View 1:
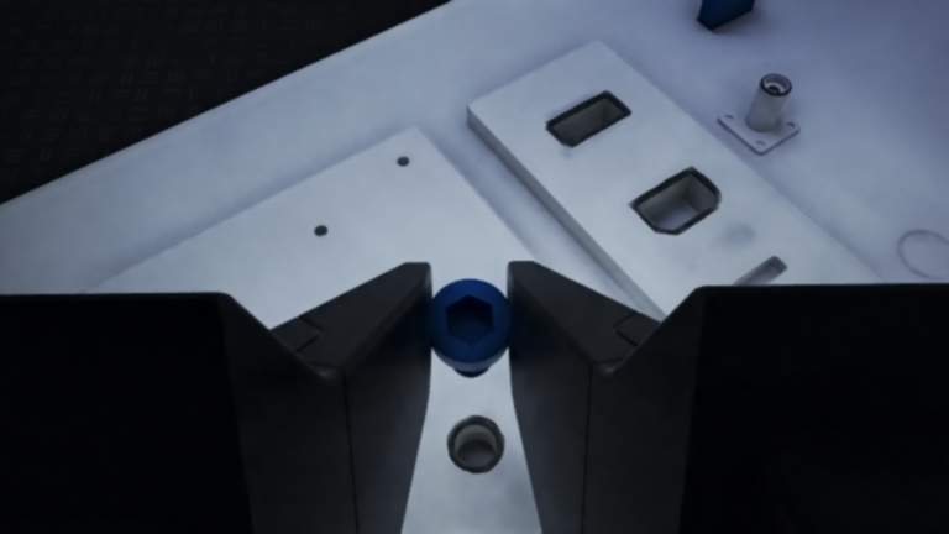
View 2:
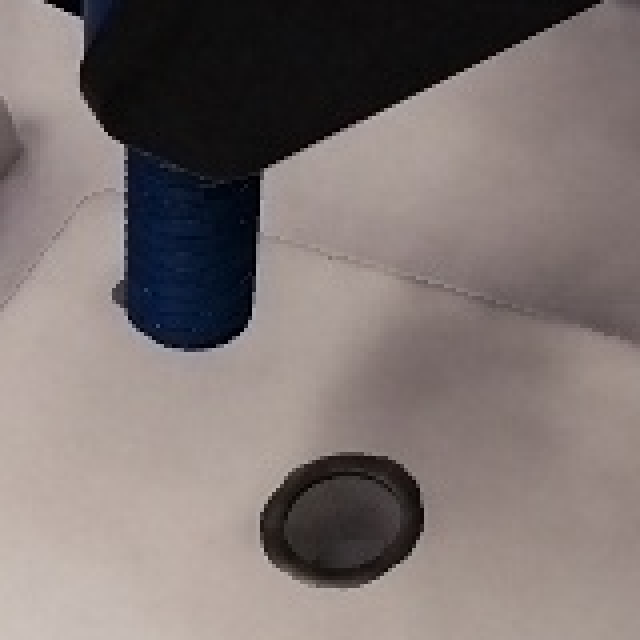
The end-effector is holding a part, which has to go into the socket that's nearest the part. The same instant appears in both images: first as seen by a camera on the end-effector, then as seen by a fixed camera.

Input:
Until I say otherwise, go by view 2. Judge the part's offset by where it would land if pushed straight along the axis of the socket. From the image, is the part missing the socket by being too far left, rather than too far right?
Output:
Yes
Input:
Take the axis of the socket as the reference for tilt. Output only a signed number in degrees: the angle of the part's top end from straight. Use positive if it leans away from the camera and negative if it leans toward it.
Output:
4
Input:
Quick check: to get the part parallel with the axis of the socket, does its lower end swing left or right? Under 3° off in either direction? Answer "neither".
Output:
right
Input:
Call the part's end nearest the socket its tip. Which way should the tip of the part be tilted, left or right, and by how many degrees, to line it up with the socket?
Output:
Right, 14 degrees
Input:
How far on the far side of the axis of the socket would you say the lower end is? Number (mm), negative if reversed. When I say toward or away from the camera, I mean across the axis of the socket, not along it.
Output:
-1.8
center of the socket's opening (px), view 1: x=475, y=443
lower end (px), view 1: x=470, y=355
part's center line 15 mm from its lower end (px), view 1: x=470, y=338
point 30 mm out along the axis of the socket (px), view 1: x=473, y=387
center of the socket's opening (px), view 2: x=341, y=519
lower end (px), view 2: x=188, y=310
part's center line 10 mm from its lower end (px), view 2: x=193, y=189
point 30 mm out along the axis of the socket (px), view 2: x=274, y=265
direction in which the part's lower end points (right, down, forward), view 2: [0.08, 0.67, 0.74]
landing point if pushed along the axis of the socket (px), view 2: x=270, y=559
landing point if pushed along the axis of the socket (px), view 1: x=473, y=415
